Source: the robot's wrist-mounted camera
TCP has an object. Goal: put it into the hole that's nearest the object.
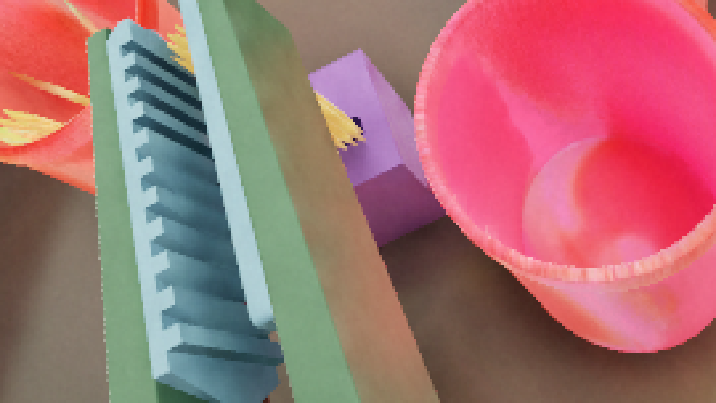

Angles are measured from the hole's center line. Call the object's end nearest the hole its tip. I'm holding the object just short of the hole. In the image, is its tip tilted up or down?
Up
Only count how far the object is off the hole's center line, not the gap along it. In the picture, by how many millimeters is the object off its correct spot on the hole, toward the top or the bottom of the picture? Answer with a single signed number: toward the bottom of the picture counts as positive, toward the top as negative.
+3.5 mm
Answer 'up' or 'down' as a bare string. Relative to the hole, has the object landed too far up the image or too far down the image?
down
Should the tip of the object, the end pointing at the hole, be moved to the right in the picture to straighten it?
No
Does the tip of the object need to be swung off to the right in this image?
No.
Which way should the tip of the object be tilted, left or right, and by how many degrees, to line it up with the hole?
Left, 3 degrees
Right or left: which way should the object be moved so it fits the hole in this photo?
left
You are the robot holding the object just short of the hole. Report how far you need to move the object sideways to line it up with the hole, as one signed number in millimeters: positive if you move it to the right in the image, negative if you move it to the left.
-3.3 mm
